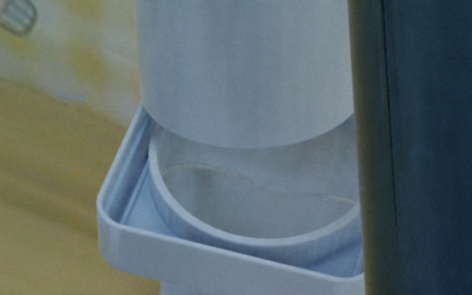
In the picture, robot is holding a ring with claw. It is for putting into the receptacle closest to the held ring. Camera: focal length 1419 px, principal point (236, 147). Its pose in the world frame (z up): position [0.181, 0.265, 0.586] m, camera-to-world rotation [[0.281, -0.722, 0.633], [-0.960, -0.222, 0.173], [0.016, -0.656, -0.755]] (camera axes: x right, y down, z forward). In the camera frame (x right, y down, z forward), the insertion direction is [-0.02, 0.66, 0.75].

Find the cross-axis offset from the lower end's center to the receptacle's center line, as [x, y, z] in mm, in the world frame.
[-10.2, -10.4, 0.0]
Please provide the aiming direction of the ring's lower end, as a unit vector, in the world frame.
[-0.23, -0.11, -0.97]
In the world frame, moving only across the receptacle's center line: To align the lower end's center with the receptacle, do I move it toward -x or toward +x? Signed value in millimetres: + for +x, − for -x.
-10.2
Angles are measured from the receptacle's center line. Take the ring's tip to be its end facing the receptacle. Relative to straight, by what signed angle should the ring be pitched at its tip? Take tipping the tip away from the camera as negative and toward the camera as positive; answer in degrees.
-15°
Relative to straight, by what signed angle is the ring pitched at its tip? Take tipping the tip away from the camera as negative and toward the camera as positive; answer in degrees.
+15°
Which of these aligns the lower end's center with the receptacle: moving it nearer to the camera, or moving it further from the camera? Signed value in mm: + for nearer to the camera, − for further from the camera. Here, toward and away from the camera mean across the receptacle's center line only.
12.4
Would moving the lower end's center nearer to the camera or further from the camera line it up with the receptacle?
nearer
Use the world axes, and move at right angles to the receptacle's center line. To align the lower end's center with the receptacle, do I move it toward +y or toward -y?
-y
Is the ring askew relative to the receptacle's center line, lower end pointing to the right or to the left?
right
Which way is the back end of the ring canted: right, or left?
It's canted left.
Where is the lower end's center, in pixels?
(251, 85)
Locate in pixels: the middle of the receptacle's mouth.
(269, 135)
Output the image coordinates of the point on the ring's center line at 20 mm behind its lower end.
(250, 38)
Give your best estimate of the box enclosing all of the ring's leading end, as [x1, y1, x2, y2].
[140, 30, 362, 148]
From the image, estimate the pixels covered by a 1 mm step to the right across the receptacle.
2.7
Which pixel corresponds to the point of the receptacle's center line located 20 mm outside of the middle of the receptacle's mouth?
(271, 99)
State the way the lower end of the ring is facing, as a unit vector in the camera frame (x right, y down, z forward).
[0.02, 0.83, 0.56]
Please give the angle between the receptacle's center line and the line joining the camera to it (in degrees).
42
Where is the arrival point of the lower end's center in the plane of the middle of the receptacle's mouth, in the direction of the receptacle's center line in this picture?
(250, 110)
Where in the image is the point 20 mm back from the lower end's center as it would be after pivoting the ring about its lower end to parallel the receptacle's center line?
(252, 47)
